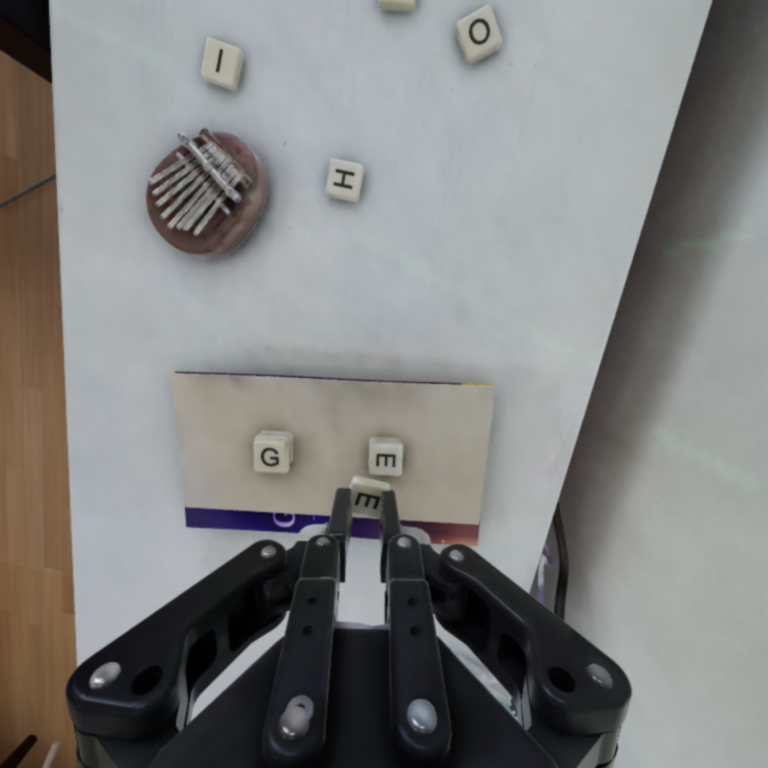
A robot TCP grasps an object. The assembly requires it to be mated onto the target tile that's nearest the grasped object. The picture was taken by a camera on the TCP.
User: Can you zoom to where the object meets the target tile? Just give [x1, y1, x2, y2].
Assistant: [330, 430, 450, 550]
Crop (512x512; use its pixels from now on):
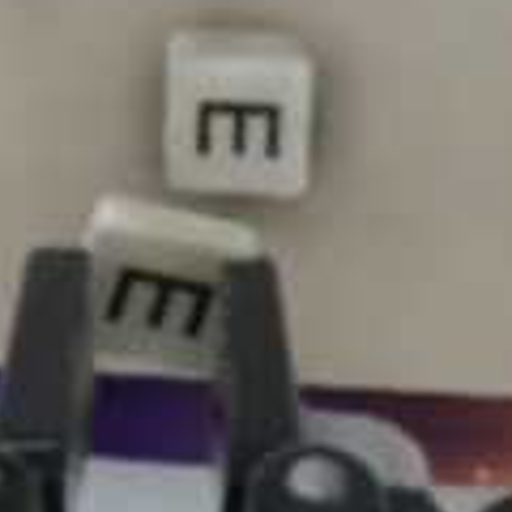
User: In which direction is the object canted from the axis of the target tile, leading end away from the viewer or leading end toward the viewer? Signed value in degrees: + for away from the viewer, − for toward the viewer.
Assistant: -9
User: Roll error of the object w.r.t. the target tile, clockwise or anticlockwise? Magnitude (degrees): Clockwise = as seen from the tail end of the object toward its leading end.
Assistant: 15° clockwise
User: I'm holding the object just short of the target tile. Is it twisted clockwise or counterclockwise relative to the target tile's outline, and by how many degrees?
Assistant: Clockwise, 15 degrees.
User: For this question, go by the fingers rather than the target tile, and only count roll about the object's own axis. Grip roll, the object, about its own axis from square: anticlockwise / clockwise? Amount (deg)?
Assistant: 13° clockwise
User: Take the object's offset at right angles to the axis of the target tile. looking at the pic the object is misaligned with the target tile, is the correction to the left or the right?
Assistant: to the right
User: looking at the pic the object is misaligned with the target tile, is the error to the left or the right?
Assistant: to the left
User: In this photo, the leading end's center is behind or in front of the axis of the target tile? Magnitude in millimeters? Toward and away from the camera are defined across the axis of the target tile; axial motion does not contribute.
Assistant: 6.8 mm behind
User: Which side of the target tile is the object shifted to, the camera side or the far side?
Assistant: The far side, 6.8 mm.
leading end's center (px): [157, 273]
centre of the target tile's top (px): [237, 130]
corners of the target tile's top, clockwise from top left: [168, 59], [312, 67], [306, 199], [165, 192]
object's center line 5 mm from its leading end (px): [156, 302]
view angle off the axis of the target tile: 25°
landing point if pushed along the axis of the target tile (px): [177, 167]
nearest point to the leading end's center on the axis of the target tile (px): [227, 230]
